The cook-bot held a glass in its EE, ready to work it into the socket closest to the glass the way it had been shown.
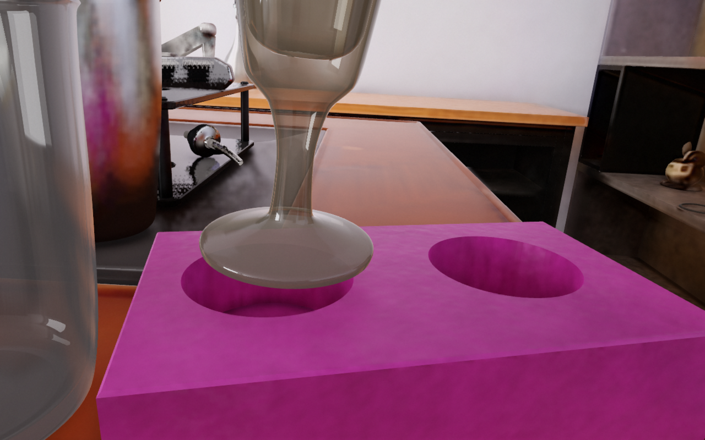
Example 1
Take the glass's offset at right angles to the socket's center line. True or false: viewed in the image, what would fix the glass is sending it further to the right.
False
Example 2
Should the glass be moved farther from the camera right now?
Yes
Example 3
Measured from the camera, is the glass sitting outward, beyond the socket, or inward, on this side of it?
Inward
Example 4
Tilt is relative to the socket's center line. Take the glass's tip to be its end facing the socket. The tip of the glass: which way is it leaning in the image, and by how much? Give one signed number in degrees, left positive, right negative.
2.2°
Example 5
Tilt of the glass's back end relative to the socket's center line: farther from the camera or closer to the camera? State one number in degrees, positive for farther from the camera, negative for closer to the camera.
-3.6
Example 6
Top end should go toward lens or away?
away
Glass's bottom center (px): (288, 246)
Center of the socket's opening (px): (269, 274)
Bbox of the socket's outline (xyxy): [180, 243, 353, 317]
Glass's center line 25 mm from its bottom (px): (294, 146)
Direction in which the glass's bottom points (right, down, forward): [-0.10, 0.92, 0.37]
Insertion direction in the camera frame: [-0.06, 0.95, 0.32]
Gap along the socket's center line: 8.7 mm
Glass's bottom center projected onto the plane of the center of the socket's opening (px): (287, 278)
